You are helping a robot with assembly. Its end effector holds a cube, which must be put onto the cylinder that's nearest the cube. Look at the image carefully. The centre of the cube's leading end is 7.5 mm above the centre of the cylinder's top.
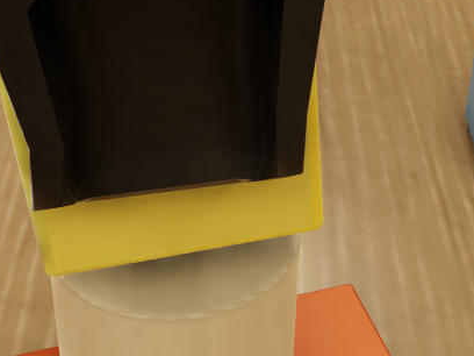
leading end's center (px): (175, 174)
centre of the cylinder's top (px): (176, 228)
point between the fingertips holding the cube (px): (165, 98)
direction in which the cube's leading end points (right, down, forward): [0.03, 0.84, 0.54]
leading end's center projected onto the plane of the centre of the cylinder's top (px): (176, 224)
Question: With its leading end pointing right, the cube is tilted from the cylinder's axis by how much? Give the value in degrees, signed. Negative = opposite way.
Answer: 6
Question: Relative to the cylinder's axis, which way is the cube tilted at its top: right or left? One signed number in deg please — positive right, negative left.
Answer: -6
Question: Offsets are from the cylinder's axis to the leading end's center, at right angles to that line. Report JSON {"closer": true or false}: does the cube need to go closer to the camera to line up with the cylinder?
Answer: {"closer": true}
